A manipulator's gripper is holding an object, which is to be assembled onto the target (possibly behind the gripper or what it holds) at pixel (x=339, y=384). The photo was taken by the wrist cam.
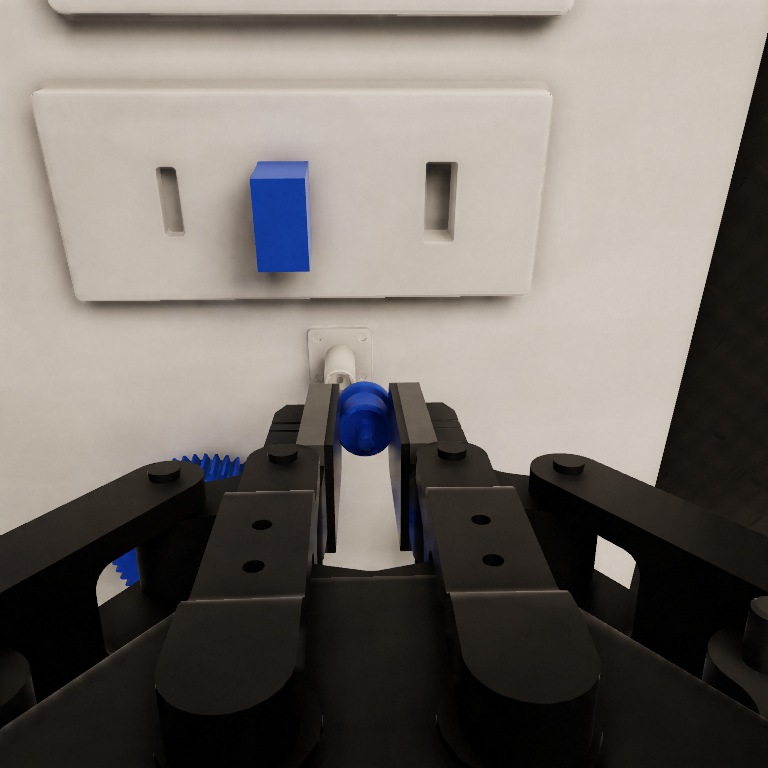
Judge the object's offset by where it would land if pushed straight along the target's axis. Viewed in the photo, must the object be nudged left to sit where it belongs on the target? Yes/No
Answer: Yes
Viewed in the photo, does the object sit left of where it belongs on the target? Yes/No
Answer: No
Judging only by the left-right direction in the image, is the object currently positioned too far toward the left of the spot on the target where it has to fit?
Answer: No
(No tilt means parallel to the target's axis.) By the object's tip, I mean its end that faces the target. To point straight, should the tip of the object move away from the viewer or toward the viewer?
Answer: toward
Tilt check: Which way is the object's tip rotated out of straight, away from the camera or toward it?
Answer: The tip is rotated 10° away from the camera.
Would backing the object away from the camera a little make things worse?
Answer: No
